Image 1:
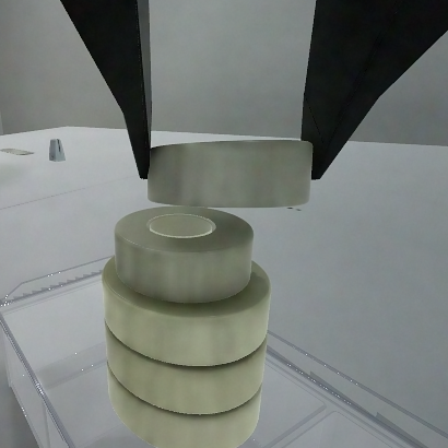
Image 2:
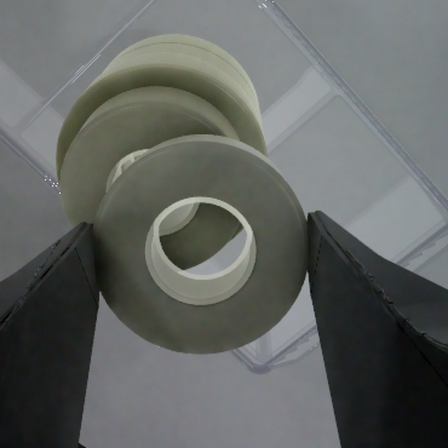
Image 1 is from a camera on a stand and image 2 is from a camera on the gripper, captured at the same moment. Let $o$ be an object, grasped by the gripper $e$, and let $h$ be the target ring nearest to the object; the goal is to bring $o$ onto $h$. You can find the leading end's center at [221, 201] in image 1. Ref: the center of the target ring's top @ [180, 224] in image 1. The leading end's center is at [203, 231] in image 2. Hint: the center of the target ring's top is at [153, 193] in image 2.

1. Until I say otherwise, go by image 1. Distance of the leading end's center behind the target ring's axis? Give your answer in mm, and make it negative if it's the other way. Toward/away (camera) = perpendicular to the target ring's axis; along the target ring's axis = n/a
-4.9
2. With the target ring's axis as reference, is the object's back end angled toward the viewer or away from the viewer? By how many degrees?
away, 12 degrees
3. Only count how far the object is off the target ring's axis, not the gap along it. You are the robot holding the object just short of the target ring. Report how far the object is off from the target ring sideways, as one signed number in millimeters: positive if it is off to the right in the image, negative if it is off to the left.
+13.1 mm
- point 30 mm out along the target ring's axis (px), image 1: [181, 140]
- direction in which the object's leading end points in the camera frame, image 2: [-0.03, -0.13, 0.99]
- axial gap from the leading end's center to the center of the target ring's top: 10.5 mm
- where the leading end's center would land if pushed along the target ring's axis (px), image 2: [204, 213]
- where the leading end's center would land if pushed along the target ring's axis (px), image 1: [220, 231]
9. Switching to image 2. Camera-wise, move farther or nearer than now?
Nearer
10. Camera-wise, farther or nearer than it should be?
Farther
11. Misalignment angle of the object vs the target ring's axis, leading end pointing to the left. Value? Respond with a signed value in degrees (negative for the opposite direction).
-2
